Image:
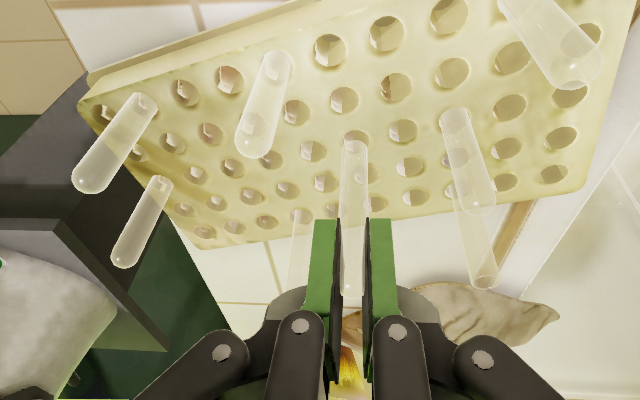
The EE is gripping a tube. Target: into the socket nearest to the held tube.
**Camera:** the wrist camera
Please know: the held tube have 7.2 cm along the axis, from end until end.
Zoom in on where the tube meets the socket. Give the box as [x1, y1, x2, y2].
[300, 90, 420, 210]
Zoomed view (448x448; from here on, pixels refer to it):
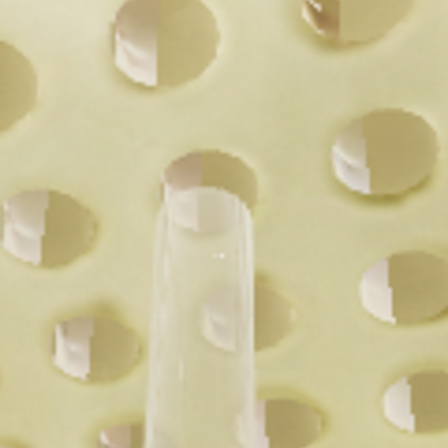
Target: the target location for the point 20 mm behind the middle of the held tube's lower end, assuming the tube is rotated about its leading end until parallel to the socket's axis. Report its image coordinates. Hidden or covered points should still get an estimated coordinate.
[202, 339]
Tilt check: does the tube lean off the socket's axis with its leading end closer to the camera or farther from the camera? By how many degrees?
0°
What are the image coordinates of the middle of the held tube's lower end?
[204, 222]
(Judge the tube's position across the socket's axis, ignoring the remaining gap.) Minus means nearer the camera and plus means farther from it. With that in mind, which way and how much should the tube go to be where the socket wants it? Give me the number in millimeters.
-1.9 mm
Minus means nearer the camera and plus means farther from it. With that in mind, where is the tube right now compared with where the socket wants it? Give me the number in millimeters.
+1.9 mm
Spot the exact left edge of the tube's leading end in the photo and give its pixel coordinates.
[156, 222]
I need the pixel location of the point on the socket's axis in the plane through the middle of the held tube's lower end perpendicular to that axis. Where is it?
[207, 209]
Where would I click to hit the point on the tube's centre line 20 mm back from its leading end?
[201, 340]
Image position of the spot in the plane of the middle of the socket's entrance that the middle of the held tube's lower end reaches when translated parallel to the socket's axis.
[204, 204]
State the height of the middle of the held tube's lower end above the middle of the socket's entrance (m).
0.0034
